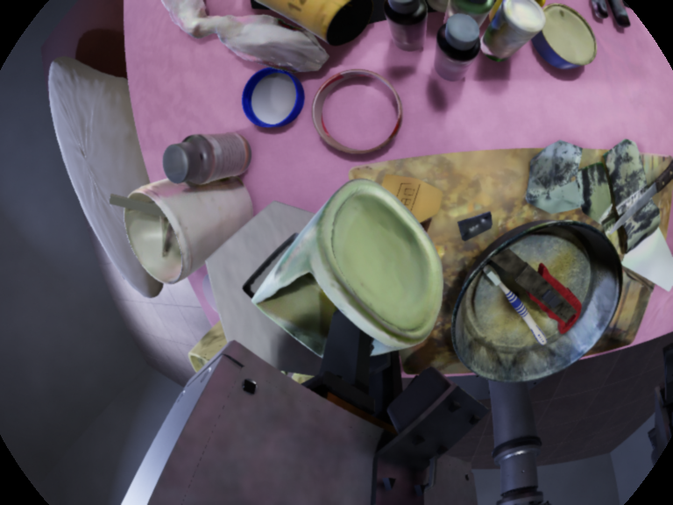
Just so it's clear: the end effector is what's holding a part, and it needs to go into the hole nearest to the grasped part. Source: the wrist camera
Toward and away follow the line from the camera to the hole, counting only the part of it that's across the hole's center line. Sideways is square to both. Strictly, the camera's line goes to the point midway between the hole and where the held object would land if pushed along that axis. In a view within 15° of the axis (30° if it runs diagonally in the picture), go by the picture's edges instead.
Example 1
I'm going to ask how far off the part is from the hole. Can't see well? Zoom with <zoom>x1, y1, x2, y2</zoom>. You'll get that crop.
<zoom>200, 190, 470, 460</zoom>
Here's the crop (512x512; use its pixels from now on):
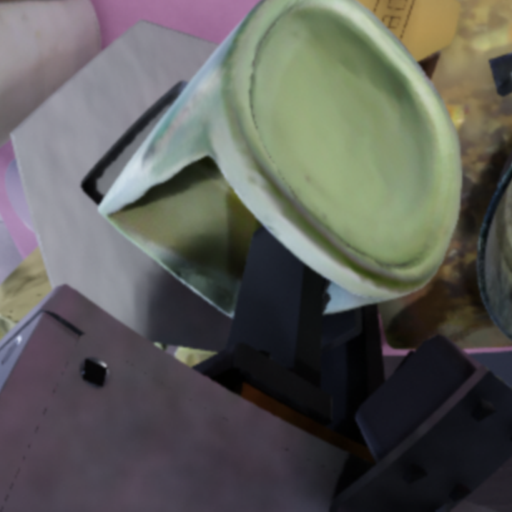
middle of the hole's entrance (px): (191, 183)
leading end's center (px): (206, 202)
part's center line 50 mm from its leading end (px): (285, 164)
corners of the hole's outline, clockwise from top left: (74, 181), (183, 74), (295, 182), (201, 299)
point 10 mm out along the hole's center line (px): (196, 179)
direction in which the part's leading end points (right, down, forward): [-0.58, 0.37, 0.72]
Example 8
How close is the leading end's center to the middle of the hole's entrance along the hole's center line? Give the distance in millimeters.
Hard to tell at this size: about 27 to 51 mm. A closer look would settle it.
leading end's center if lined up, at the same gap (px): (209, 170)
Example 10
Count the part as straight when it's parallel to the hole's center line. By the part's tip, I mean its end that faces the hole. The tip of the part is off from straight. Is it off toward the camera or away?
toward
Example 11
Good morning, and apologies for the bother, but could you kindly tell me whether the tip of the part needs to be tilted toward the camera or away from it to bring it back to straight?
Away
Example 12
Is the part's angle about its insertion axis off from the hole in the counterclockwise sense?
Yes.
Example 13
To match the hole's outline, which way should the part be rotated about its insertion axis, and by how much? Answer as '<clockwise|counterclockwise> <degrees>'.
clockwise 5
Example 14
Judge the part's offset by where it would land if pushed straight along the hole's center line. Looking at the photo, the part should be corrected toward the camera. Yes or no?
No
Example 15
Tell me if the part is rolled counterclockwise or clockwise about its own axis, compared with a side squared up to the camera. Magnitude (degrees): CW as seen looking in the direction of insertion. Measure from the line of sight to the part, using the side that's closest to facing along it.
counterclockwise, 27°
